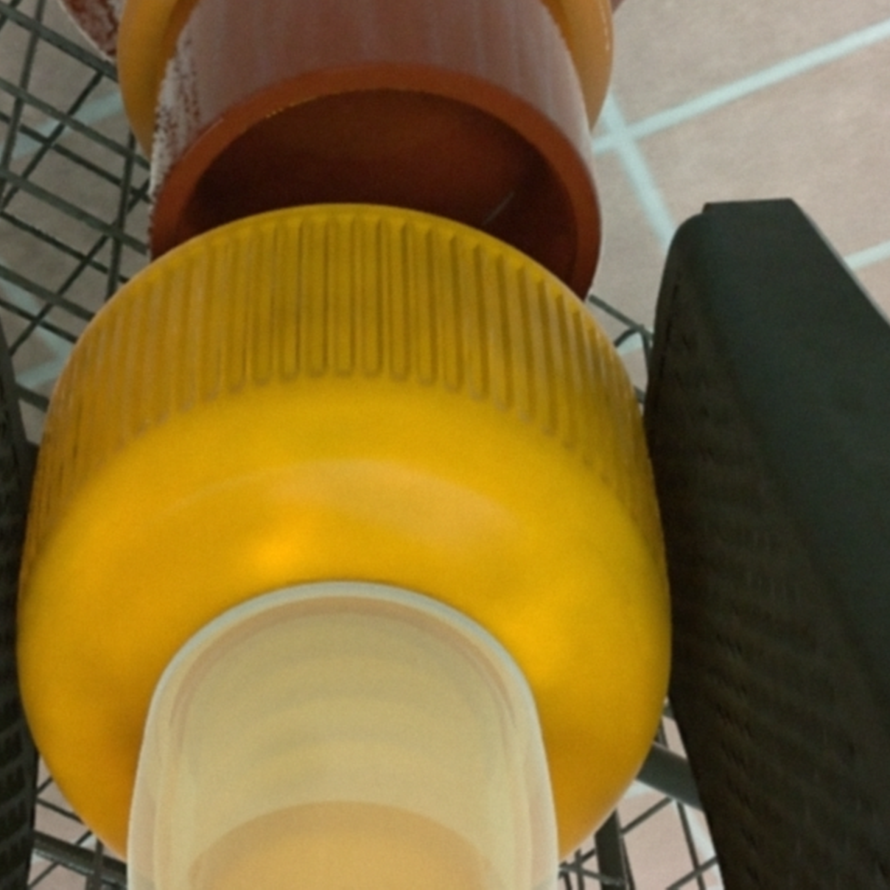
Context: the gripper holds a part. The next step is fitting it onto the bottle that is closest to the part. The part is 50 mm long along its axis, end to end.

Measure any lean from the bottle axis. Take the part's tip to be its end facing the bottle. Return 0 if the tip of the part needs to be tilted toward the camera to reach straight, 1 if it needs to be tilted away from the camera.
0
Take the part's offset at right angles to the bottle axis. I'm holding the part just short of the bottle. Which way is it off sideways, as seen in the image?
Left.
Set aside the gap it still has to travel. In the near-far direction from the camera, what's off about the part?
It's too far from the camera.
